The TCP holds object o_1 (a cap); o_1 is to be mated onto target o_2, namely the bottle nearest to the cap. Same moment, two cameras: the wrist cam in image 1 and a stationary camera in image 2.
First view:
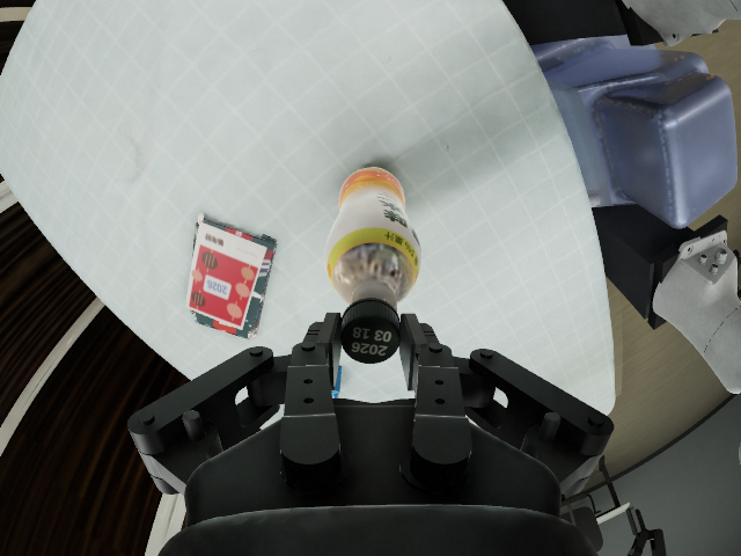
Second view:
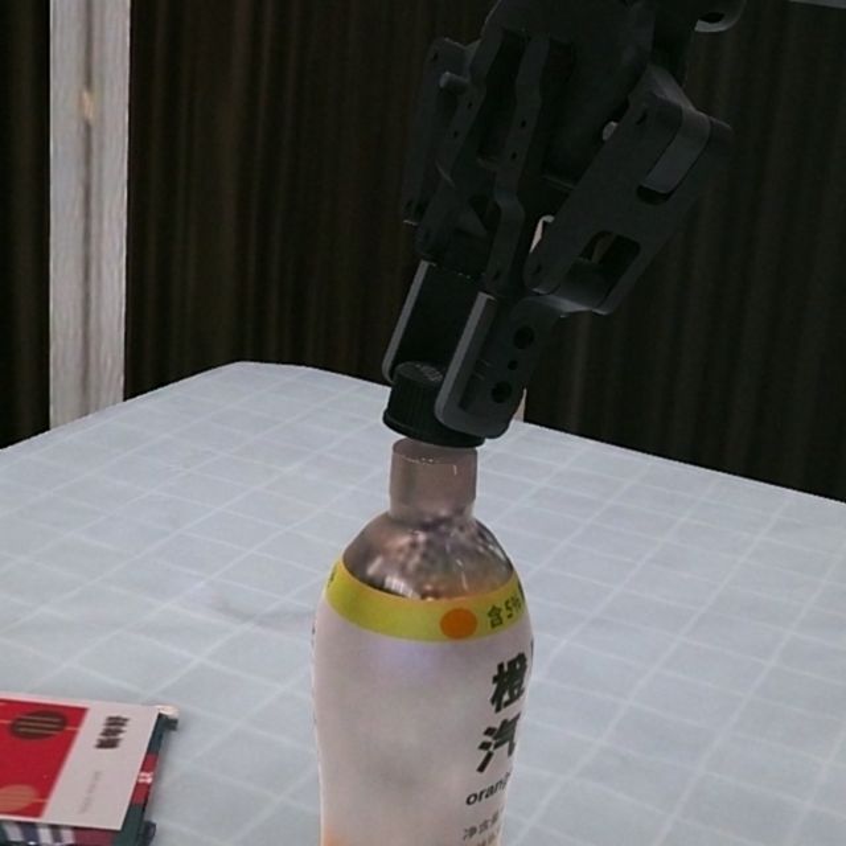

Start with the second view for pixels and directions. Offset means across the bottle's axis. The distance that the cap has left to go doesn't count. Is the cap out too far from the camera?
Yes
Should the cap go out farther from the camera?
No
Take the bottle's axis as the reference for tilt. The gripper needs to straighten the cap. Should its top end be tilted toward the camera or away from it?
toward
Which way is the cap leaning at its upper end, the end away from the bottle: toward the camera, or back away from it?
Back away from it
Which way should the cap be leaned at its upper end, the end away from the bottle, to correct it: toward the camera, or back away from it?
Toward the camera
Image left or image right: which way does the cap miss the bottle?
Image left
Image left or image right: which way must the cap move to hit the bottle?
Image right
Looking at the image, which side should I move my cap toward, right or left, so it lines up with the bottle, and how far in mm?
Right, 0.9 mm
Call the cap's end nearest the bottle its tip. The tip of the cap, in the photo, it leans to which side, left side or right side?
left
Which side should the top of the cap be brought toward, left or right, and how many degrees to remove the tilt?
Left, 8°
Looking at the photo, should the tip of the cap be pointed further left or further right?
It should be pointed further right.
